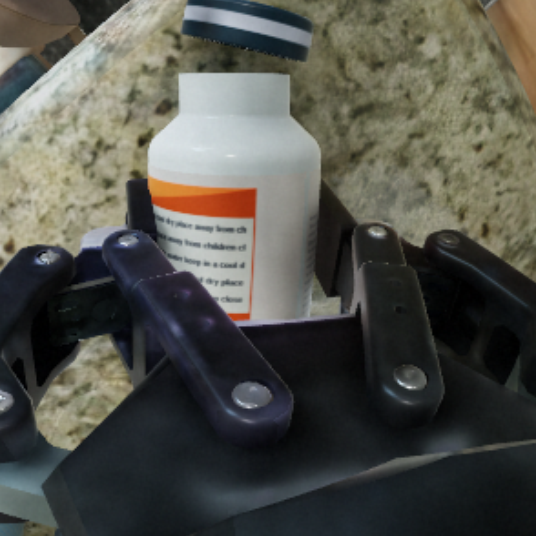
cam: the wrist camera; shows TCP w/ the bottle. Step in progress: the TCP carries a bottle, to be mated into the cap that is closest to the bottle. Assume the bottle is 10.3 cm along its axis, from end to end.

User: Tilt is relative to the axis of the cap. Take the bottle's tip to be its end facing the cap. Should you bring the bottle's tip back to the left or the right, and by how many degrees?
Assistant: The right, 13°

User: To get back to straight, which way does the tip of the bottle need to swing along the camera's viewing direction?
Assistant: Toward the camera

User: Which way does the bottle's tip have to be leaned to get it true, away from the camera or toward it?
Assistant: Toward

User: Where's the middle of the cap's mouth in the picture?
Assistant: (243, 48)

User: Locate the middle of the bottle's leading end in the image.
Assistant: (234, 74)

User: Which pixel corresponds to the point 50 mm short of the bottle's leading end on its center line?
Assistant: (232, 244)

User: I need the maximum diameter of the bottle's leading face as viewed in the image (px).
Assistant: 111 px

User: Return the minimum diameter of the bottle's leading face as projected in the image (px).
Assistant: 3 px

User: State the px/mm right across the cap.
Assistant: 3.3

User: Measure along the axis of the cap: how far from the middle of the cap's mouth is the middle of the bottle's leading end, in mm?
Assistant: 8 mm

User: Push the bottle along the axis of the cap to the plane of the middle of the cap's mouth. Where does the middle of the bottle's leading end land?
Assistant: (240, 46)

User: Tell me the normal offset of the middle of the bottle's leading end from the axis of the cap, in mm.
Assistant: 14 mm
